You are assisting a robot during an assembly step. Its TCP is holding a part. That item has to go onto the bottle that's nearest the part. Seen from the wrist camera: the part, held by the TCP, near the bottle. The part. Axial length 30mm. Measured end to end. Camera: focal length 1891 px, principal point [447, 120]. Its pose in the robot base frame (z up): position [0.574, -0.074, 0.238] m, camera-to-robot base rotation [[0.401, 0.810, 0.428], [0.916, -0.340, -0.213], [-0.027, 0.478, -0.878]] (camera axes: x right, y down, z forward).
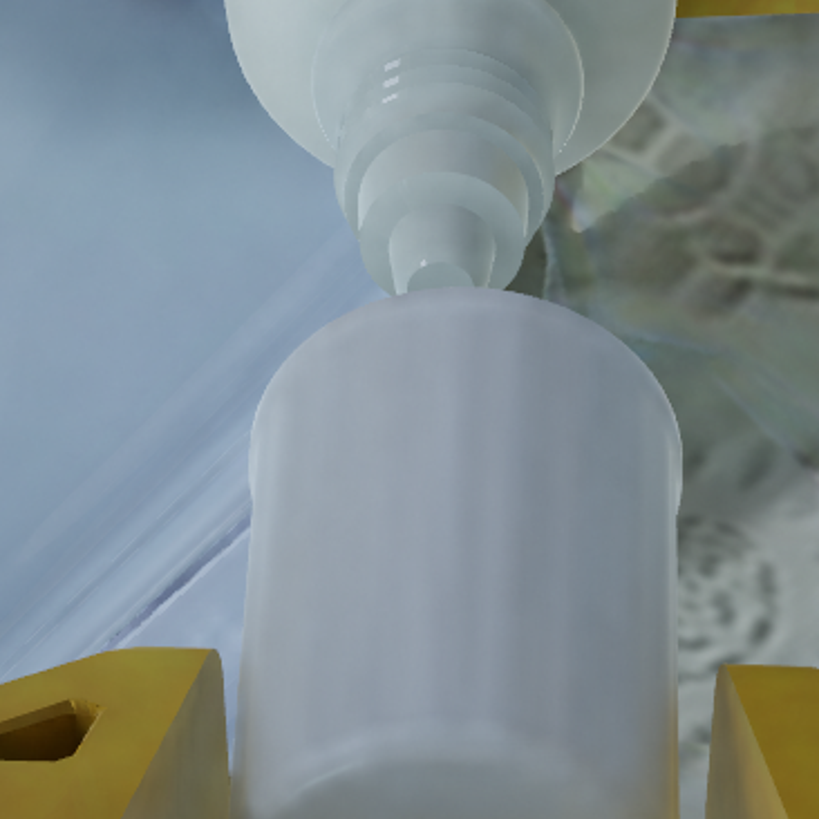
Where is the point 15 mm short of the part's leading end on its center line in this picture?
[458, 650]
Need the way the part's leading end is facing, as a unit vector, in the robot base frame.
[-0.01, 0.01, -1.00]
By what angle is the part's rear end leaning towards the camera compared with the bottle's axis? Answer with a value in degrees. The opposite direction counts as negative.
-1
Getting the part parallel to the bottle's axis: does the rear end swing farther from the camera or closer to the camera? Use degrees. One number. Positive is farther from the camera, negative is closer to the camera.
-1
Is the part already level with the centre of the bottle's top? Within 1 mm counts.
no
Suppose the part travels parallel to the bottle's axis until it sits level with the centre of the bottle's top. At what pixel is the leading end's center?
[473, 188]
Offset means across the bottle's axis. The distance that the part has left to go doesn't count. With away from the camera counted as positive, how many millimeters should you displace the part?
9 mm
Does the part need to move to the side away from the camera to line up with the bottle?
Yes
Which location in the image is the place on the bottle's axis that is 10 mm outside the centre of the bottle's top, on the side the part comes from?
[436, 370]
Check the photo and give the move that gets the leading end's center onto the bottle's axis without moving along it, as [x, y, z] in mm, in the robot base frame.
[7.1, -5.7, 0.0]
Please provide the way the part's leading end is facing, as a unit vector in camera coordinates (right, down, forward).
[0.03, -0.49, 0.87]
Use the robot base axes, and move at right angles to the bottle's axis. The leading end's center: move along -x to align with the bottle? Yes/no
no
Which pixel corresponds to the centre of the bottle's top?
[440, 290]
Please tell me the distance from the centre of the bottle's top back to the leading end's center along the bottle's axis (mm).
31
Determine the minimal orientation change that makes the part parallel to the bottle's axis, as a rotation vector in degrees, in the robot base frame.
[-1, -1, 0]
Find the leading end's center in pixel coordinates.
[465, 458]
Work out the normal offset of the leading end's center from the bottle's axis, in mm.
9
